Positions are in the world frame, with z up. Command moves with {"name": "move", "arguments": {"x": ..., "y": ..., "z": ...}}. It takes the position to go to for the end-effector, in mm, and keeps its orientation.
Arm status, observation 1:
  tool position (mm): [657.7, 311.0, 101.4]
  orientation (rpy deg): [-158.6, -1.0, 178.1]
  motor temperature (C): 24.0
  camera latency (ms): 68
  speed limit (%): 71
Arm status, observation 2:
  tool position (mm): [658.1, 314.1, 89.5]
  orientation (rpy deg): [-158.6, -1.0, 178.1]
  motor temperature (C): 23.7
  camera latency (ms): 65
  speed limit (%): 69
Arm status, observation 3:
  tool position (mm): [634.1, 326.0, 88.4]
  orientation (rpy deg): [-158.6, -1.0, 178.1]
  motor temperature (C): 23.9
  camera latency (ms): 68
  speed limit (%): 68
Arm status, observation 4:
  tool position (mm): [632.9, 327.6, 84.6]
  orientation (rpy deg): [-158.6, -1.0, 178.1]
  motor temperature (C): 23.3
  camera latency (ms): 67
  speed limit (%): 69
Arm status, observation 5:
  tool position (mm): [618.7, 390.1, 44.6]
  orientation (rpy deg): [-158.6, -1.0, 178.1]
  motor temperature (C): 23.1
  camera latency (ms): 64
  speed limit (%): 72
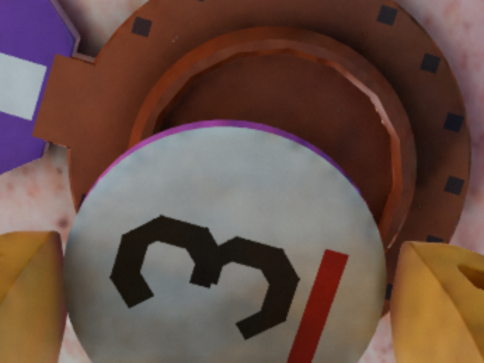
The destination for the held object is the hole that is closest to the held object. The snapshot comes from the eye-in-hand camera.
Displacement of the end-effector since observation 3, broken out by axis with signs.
[-15.4, 64.1, -43.8]
